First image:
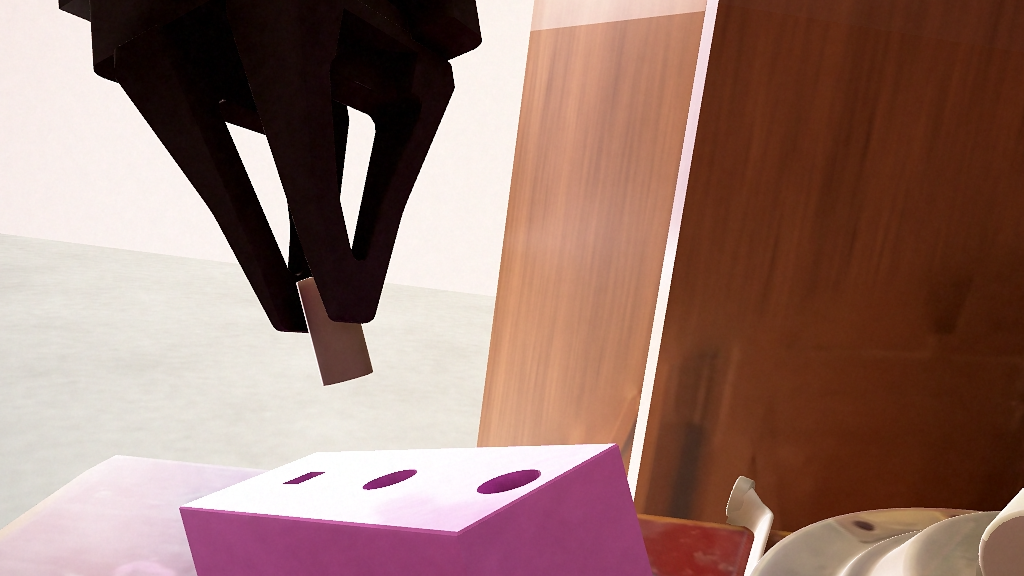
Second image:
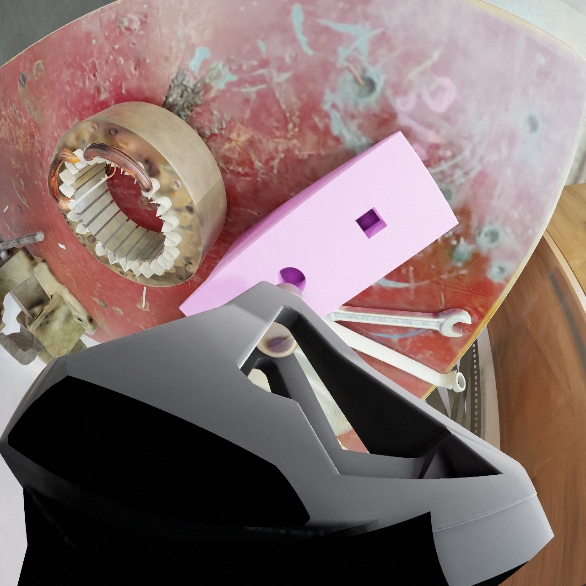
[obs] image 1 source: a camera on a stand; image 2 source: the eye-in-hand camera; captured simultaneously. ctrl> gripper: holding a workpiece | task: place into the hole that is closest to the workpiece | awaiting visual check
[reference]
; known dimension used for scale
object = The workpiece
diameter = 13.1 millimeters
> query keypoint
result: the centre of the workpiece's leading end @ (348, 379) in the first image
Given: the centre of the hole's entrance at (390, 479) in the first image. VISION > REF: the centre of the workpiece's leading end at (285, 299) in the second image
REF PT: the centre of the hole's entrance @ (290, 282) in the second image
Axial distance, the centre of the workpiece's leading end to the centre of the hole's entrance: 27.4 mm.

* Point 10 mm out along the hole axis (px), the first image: (380, 441)
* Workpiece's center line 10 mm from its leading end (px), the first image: (338, 341)
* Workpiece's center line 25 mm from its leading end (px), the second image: (276, 335)
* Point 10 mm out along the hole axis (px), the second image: (287, 290)
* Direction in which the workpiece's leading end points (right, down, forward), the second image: [0.08, -0.40, 0.91]
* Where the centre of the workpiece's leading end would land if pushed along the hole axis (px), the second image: (292, 274)
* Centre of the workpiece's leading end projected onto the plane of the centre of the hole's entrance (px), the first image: (375, 482)

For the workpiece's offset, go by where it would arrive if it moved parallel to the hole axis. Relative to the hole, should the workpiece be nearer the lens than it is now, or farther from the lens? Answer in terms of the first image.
Nearer

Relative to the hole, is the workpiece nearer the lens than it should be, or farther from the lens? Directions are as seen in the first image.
Farther
